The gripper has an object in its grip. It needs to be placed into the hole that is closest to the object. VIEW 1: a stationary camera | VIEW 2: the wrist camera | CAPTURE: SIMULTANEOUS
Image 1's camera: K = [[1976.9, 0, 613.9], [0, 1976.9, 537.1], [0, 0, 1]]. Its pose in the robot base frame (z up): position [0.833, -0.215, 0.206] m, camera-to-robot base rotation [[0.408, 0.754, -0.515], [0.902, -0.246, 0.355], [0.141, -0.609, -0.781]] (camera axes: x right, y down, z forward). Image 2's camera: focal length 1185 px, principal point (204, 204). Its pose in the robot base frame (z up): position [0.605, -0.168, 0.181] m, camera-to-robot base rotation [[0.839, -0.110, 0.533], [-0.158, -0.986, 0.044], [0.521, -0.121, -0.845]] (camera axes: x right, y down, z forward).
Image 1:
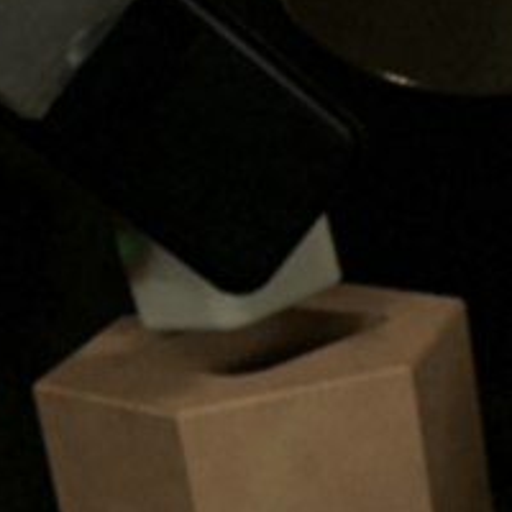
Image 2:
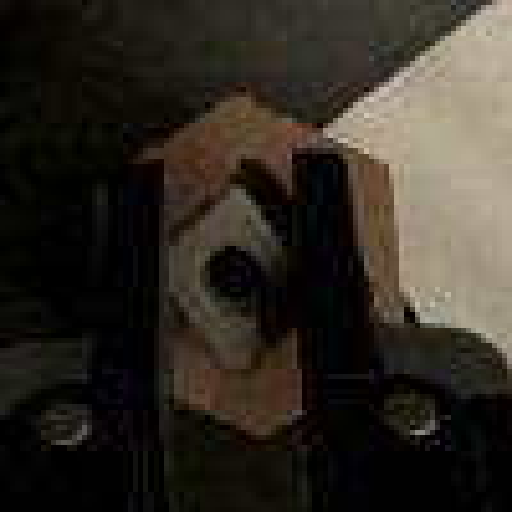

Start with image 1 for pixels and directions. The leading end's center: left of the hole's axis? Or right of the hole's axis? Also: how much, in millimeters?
Left, 1 mm
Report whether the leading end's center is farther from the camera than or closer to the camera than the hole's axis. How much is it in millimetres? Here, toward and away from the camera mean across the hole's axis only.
Farther, 2 mm
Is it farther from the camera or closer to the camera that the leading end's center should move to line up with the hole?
Closer
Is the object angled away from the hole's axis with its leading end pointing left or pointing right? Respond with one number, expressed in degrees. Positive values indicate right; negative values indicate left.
5
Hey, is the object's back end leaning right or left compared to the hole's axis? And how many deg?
Left, 5°
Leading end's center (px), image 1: (244, 307)
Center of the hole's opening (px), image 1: (255, 339)
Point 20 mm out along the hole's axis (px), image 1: (222, 153)
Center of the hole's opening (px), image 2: (248, 264)
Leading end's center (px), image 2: (233, 268)
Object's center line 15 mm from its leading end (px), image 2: (232, 280)
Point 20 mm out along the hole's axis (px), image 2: (252, 266)
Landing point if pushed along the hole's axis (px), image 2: (233, 268)
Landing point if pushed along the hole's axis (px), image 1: (249, 335)
